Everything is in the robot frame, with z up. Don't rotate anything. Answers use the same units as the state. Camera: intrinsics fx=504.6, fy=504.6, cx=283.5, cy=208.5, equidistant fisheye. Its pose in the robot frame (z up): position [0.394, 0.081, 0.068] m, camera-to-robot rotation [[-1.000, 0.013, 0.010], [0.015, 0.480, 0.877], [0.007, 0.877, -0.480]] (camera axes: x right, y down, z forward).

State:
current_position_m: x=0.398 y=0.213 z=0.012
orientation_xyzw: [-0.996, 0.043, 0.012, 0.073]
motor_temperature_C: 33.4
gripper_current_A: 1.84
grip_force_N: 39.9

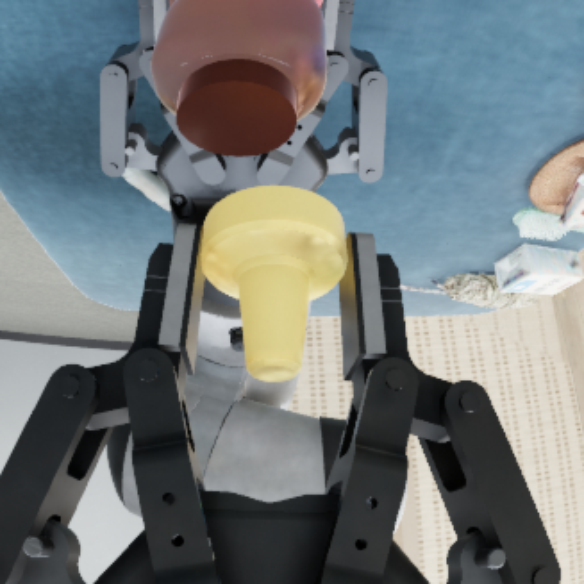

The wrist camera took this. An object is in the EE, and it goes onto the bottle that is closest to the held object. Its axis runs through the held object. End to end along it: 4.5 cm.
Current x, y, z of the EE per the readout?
x=0.398 y=0.213 z=0.012
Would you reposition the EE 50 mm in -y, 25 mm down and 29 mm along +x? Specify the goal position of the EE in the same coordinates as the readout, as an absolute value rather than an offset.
x=0.427 y=0.163 z=-0.013
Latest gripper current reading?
1.84 A
